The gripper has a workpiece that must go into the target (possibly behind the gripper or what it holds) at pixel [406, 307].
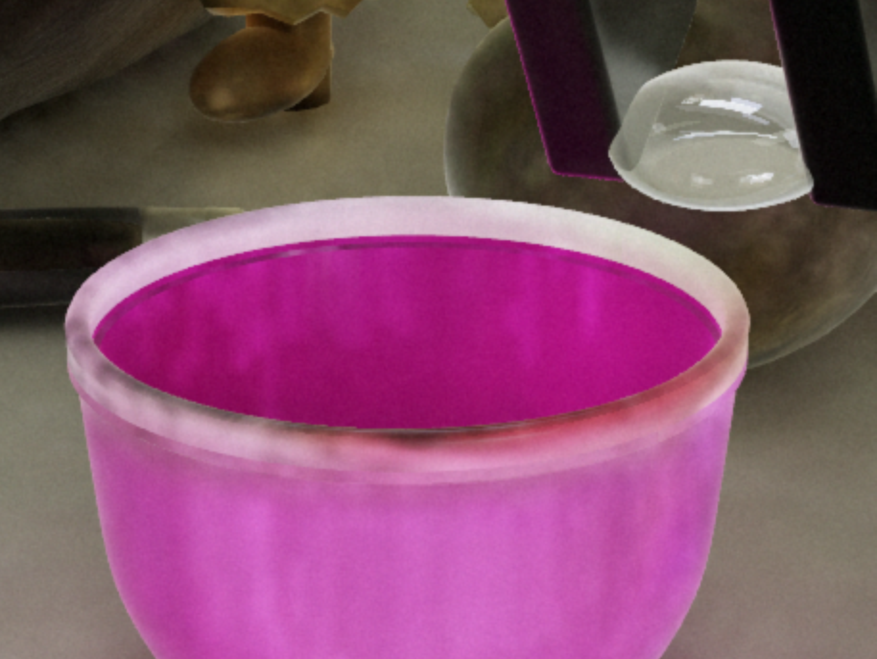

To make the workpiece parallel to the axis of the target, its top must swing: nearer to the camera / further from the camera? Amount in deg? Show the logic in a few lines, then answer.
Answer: If it were straight, the workpiece would be seen about 71° from end-on
It's seen about 64° from end-on
Its top leans 71 - 64 = 7° nearer to the camera, so its lower end points further from the camera
Answer: 7° further
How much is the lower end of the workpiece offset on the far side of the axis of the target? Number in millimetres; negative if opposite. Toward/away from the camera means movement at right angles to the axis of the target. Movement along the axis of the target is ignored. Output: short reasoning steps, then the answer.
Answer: Lower end at [727, 172], target at [406, 307]
Gap along the axis ≈ 14.8 mm
Pushed straight in, it lands at [724, 341]
Its miss has a component of 32.5 px nearer to the camera
Scale that way ≈ 4.23 px/mm
Offset = 32.5 / 4.23 = 7.7 mm
Answer: -7.7
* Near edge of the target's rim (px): [395, 426]
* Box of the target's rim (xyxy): [88, 201, 724, 425]
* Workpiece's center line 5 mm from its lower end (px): [727, 116]
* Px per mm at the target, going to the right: 11.8
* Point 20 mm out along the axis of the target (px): [404, 82]
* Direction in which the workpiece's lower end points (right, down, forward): [0.07, 0.87, 0.49]
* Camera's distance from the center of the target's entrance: 44.0 cm
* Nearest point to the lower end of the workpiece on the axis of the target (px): [405, 141]
